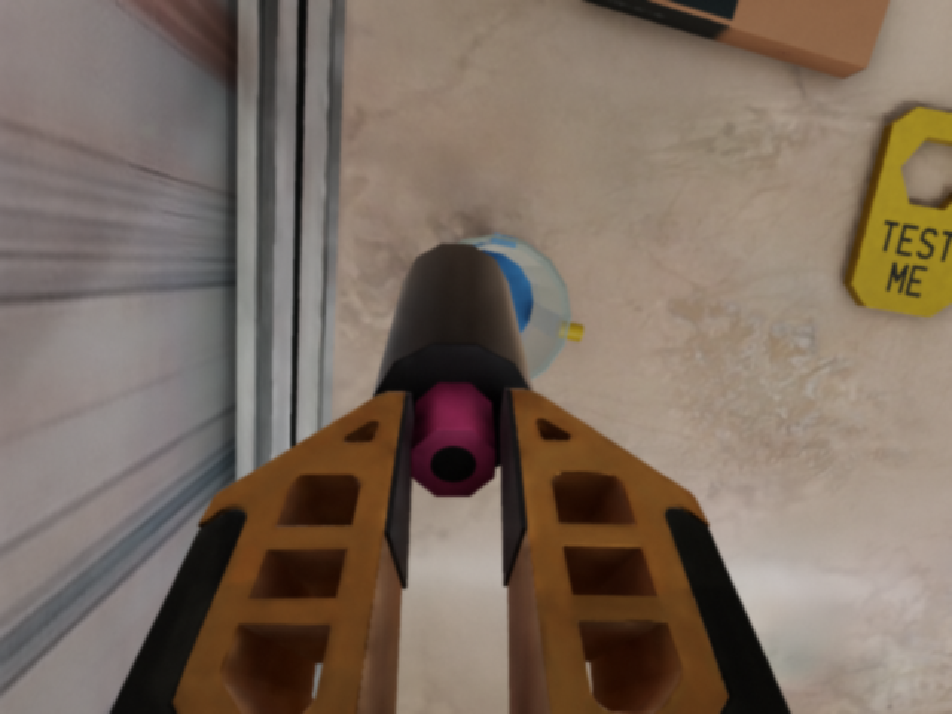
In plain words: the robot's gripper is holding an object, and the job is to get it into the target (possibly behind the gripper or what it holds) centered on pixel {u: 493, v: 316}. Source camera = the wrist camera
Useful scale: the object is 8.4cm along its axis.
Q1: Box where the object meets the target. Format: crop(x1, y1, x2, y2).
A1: crop(180, 70, 670, 560)
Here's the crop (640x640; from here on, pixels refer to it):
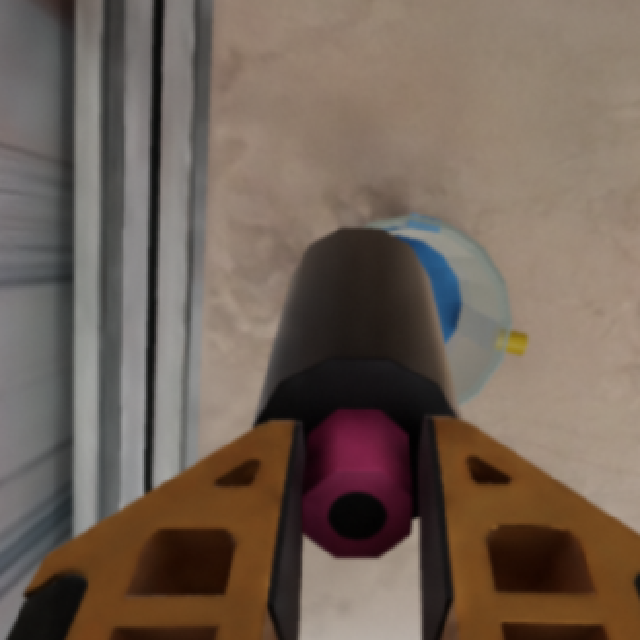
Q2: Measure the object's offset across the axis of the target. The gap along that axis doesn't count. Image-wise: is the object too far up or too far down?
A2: Too far up
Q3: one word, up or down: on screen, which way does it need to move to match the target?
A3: down
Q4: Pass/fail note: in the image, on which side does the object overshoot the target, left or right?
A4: Left
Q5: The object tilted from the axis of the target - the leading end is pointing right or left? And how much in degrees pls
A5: right, 0.5°
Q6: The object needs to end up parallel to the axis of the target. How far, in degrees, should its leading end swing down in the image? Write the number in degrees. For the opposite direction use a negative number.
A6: 17.8
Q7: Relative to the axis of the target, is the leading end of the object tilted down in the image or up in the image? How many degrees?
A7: up, 17.8°
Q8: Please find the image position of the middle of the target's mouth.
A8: (409, 322)
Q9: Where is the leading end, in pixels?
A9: (360, 294)
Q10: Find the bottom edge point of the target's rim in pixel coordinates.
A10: (408, 412)
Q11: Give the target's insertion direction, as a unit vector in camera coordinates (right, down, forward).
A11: [-0.04, -0.16, 0.99]
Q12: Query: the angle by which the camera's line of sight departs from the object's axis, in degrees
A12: 20.7°
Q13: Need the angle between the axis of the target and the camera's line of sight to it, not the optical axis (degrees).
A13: 6.3°
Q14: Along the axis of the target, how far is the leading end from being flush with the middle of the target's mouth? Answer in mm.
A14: Can't tell exactly from nearly end-on: roughly 0 to 19 mm. A look from the side would settle it.
